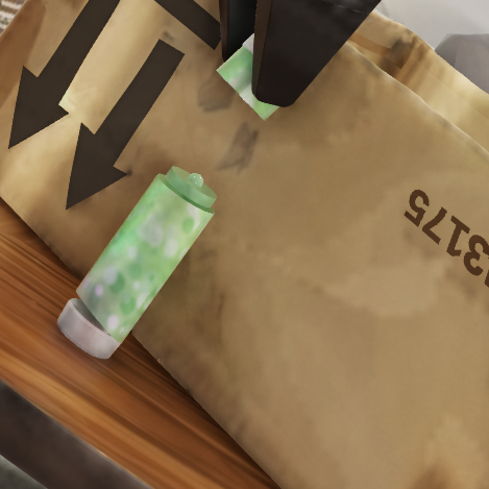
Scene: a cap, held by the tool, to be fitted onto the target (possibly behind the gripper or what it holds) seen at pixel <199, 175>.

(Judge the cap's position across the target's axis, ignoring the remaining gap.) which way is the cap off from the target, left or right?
left

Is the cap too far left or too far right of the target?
left

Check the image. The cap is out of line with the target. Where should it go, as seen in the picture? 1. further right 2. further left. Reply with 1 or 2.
1

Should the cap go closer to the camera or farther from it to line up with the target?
Closer

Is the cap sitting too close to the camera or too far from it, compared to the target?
Too far

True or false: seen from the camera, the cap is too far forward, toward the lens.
False

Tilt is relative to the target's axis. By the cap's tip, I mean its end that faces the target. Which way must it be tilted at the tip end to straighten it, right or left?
right

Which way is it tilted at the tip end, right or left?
left

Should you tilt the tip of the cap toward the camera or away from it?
away

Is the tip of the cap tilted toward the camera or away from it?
toward

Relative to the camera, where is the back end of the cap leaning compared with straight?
Away from the camera
